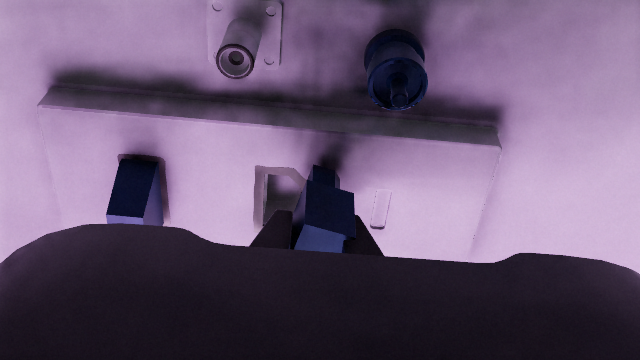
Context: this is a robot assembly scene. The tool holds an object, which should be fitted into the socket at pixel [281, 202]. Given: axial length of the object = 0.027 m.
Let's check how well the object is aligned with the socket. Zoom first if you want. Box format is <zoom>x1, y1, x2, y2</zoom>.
<zoom>220, 70, 430, 280</zoom>
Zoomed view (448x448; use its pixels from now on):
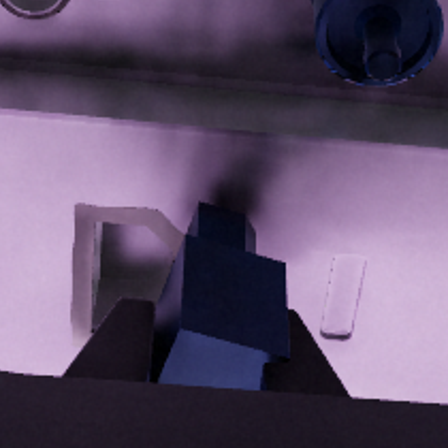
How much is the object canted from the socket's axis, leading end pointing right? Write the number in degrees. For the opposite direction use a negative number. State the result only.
-1
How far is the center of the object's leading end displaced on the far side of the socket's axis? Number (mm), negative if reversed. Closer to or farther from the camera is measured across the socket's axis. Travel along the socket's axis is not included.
-6
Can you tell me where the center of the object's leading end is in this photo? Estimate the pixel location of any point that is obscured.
(208, 261)
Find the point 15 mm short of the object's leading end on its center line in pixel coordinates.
(205, 341)
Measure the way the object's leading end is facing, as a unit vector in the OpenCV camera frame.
[0.02, -0.59, 0.81]
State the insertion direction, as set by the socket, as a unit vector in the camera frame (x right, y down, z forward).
[0.03, -0.60, 0.80]
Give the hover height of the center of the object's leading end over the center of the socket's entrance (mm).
2
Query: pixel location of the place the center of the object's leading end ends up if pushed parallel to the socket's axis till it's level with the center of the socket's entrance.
(209, 251)
